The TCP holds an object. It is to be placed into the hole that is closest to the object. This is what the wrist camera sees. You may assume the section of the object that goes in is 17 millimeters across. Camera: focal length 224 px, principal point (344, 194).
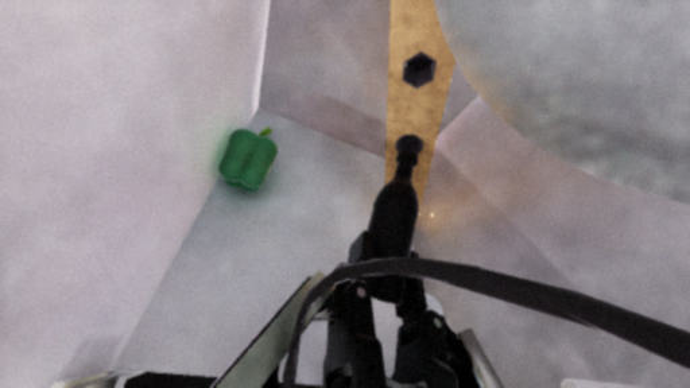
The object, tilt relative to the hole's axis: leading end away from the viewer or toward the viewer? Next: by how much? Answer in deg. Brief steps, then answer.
Leading end at (407, 155)
50 mm back along its center line: (394, 212)
If it were straight, that would be at (402, 204)
The difference has a component of 10.5 px away from the viewer
At about 0.88 px/mm, that's 10.5 / 0.88 = 11.9 mm
Its tail end leans asin(11.9 / 50) = 14° that way, so its leading end points toward the viewer
=> Toward, 14 deg
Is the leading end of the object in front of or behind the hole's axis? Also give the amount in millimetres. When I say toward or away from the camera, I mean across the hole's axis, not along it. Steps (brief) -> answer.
Leading end at (407, 155), hole at (409, 145)
Gap along the axis ≈ 13.0 mm
Pushed straight in, it lands at (408, 145)
Its miss has a component of 0.5 px toward the viewer
Scale that way ≈ 0.98 px/mm
Offset = 0.5 / 0.98 = 0.5 mm
=> In front, 0.5 mm
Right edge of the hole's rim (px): (421, 146)
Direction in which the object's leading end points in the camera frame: [0.29, -0.88, 0.38]
